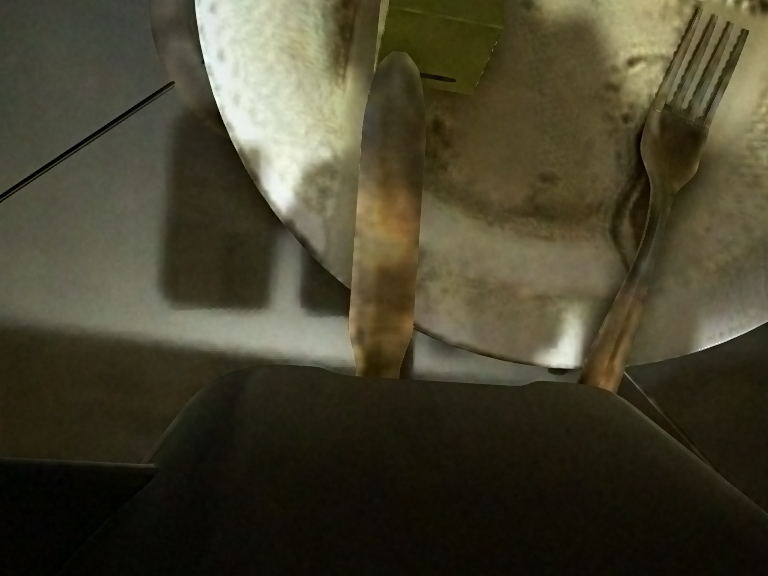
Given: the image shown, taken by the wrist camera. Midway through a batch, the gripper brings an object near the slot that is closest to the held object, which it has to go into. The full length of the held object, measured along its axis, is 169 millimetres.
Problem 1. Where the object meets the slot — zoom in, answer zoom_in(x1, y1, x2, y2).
zoom_in(240, 0, 630, 390)
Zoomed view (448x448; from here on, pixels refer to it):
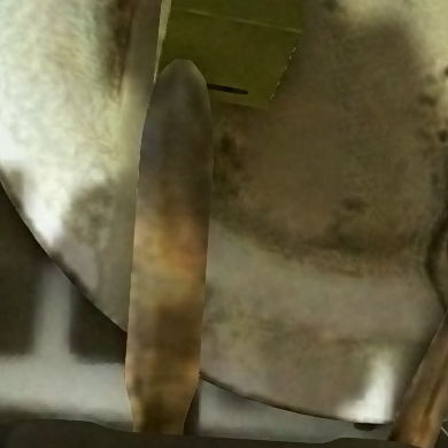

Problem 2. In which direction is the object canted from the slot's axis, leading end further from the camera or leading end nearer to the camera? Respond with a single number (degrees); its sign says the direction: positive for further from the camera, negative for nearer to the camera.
-21.1

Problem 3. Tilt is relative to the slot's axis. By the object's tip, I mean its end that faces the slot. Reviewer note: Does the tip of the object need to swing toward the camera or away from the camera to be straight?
The tip needs to swing 21.1° away from the camera.

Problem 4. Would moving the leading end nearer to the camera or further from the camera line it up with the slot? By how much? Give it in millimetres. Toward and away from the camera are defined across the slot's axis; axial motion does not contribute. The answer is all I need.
further, 20.9 mm

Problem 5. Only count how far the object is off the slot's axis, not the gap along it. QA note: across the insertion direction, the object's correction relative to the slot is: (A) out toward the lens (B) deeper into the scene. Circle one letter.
B

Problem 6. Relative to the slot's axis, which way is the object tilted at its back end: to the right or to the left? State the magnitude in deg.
left, 0.8 deg
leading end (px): (183, 59)
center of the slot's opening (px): (215, 87)
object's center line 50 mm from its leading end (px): (167, 267)
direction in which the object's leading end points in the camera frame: [0.08, -1.00, 0.01]
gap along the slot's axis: 10.8 mm
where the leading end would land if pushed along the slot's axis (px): (186, 25)
